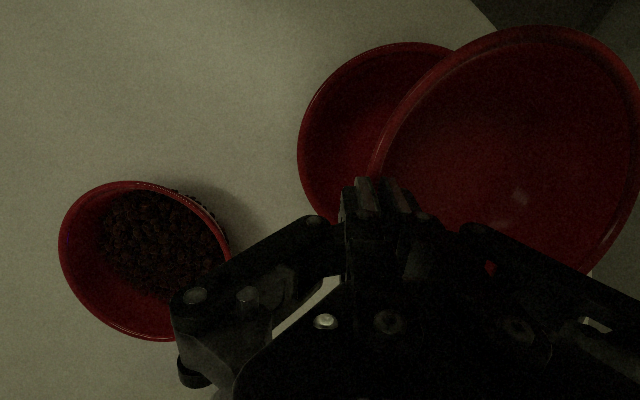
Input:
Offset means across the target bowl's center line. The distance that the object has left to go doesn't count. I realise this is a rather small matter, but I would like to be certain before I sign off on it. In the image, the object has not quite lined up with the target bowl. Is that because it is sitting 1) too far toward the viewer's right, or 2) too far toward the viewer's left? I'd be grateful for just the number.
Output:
1
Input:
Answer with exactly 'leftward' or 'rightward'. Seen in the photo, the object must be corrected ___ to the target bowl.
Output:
leftward
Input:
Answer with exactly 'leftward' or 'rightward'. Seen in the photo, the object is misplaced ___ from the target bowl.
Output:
rightward
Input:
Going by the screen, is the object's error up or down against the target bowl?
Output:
The error is down on the screen.
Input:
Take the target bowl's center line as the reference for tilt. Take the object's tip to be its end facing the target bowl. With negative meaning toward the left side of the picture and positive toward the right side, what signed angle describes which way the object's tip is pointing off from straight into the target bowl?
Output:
-14°
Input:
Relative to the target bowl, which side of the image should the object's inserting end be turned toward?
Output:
Right
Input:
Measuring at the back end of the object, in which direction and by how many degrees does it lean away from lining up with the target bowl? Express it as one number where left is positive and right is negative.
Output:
-14°
